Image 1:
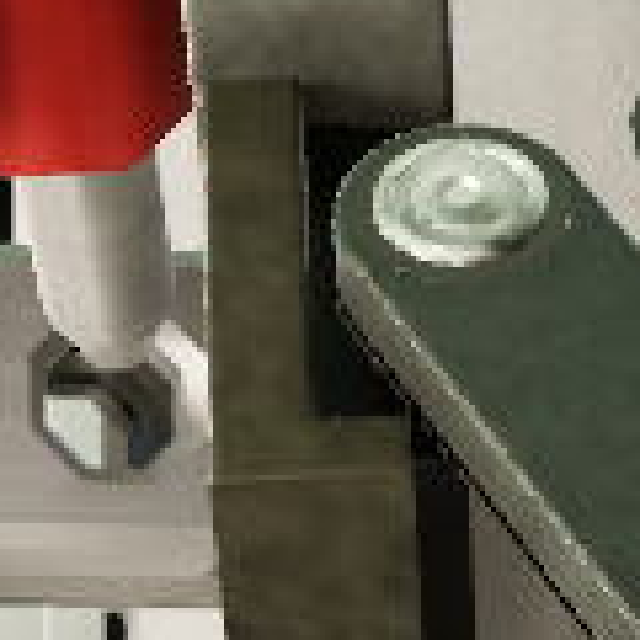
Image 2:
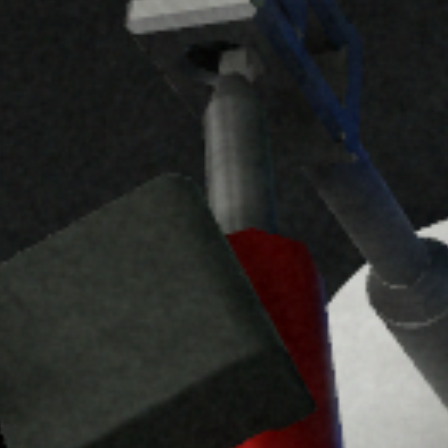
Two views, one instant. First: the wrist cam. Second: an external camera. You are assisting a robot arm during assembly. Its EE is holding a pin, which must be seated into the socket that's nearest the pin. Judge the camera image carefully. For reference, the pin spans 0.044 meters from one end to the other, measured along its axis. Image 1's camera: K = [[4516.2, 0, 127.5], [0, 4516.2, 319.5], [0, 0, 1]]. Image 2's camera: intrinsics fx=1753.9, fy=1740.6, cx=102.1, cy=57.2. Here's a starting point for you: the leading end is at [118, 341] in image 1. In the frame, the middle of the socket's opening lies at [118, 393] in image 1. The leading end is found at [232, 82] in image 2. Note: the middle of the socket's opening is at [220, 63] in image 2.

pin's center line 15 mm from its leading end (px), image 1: [83, 146]
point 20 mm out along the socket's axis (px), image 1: [233, 262]
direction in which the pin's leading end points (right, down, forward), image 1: [0.08, 0.46, 0.89]
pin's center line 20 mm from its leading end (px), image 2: [246, 260]
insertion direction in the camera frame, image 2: [0.12, -0.85, 0.51]
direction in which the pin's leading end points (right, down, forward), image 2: [0.01, -0.64, 0.77]
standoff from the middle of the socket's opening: 2.4 mm
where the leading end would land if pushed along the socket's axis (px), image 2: [234, 58]
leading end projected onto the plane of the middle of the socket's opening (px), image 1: [106, 355]
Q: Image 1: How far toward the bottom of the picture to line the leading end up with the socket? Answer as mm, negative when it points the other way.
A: 1.5
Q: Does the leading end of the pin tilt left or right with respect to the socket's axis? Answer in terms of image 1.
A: right
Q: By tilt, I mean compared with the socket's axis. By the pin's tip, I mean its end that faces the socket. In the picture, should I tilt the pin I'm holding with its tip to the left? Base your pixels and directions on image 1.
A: Yes
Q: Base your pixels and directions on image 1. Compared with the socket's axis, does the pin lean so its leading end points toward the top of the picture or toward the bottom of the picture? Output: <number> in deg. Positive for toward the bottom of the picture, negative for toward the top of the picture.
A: 13.2
